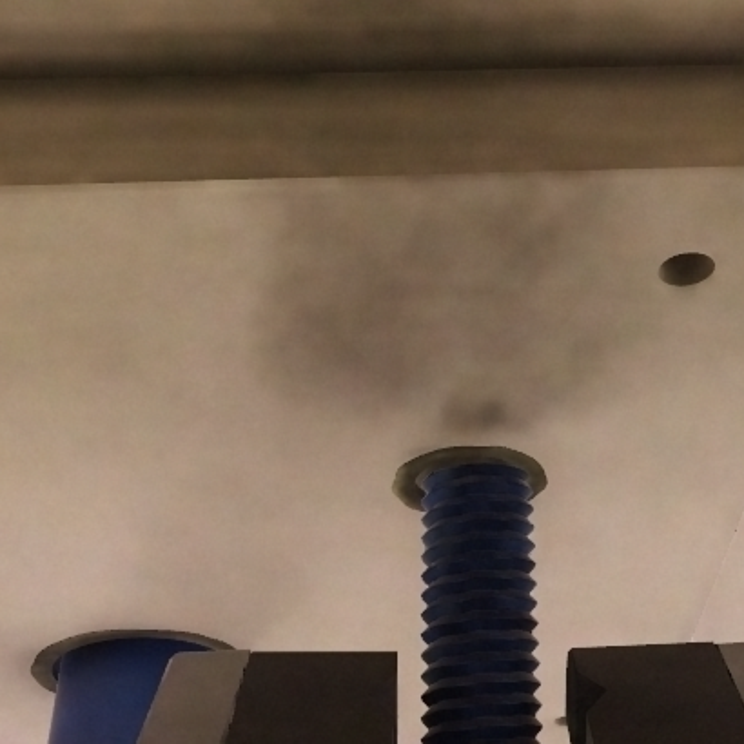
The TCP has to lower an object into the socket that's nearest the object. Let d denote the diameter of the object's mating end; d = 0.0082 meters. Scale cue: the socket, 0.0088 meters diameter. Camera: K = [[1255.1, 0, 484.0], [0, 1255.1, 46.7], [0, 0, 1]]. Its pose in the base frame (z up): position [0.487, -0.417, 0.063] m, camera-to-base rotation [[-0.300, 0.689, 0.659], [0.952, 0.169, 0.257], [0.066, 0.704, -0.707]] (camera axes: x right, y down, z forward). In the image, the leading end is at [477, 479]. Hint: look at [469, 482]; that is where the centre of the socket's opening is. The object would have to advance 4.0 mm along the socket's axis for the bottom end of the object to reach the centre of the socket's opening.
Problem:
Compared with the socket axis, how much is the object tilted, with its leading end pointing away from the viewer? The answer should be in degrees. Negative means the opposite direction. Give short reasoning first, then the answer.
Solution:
If it were straight, the object would be seen about 64° from end-on
It's seen about 75° from end-on
Its rear end leans 75 - 64 = 11° away from the viewer, so its leading end points toward the viewer
Final answer: -11

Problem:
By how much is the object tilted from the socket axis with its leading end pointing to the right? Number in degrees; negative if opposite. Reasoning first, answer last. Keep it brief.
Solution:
Leading end at [477, 479]
10 mm back along its center line: [480, 625]
If it were straight, that would be at [486, 617]
The difference has a component of 5.7 px to the left
At about 14.46 px/mm, that's 5.7 / 14.46 = 0.4 mm
Its rear end leans asin(0.4 / 10) = 2° that way, so its leading end points to the right
Final answer: 2

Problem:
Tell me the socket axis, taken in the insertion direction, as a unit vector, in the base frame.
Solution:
[0.00, 0.00, -1.00]

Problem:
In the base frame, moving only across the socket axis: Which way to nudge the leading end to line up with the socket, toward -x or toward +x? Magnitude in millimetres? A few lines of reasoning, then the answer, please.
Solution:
Move to the right ≈ -0.6 mm, along [-0.32, 0.95, 0.00]
Move away from the viewer ≈ 8.7 mm, along [0.95, 0.32, 0.00]
x: -0.6 × -0.32 + 8.7 × 0.95 = 8.5 mm
Final answer: +x, 8.5 mm

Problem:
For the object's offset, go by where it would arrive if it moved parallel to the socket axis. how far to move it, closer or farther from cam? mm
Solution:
farther, 8.7 mm

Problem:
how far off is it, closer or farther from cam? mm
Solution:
closer, 8.7 mm
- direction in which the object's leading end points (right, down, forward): [-0.03, -0.83, 0.56]
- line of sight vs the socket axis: 64°
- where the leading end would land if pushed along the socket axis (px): [473, 429]
